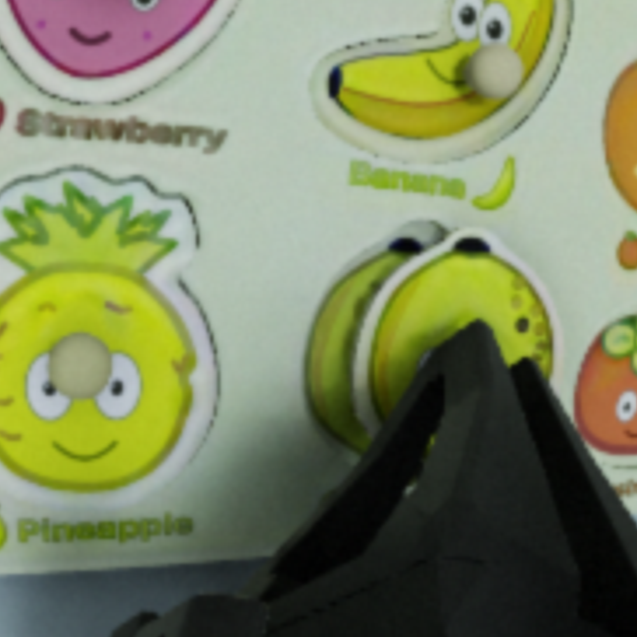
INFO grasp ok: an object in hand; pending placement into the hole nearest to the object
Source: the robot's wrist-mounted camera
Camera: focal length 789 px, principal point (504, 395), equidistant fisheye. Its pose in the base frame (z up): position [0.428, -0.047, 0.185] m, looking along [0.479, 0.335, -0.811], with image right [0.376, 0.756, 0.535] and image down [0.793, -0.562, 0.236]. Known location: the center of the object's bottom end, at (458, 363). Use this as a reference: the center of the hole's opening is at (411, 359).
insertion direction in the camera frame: [-0.54, -0.24, 0.81]
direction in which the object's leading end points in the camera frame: [-0.45, -0.19, 0.87]
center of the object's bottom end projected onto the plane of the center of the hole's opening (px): (449, 360)
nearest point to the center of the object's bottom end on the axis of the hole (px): (419, 362)

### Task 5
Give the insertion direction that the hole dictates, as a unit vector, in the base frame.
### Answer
[0.00, 0.00, -1.00]

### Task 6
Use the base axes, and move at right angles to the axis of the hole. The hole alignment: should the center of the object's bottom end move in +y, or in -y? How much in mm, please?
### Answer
-y, 7.7 mm

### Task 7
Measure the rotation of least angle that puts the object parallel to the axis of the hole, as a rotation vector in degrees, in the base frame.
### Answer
[-3, 6, 0]

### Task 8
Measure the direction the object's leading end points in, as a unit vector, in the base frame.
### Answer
[0.10, 0.05, -0.99]

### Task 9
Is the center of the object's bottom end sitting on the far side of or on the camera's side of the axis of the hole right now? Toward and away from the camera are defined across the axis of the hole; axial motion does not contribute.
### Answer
far side

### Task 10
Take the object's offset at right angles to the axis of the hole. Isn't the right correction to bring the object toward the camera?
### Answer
Yes

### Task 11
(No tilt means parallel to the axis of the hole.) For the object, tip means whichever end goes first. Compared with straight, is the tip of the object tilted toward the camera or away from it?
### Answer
The tip is tilted 7° away from the camera.
